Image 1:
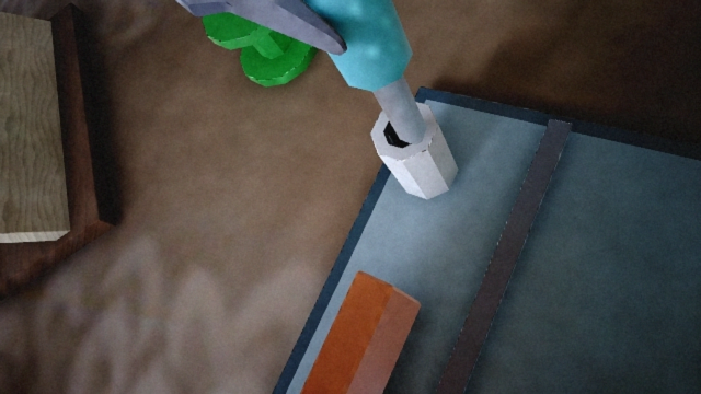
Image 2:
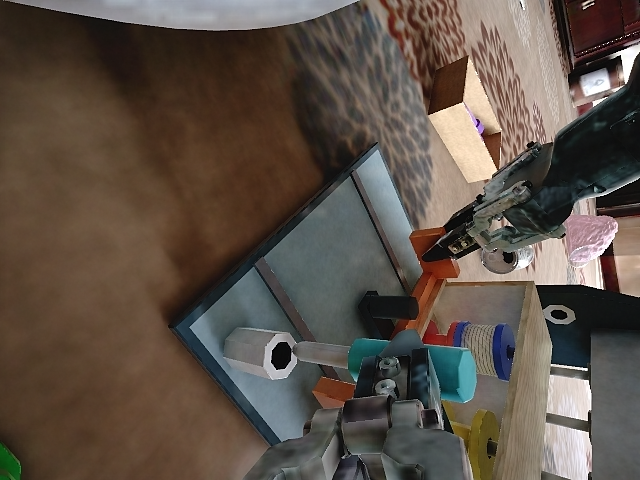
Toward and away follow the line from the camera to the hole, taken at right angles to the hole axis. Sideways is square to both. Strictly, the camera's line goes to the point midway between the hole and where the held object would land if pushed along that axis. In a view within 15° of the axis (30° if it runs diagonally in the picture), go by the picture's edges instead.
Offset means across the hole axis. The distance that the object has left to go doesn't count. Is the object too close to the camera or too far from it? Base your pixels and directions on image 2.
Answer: Too far
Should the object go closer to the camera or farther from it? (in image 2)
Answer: Closer
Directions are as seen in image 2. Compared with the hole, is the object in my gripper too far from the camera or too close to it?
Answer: It's too far from the camera.
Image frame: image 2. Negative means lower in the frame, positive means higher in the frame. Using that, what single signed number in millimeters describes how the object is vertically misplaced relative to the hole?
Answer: +4.0 mm
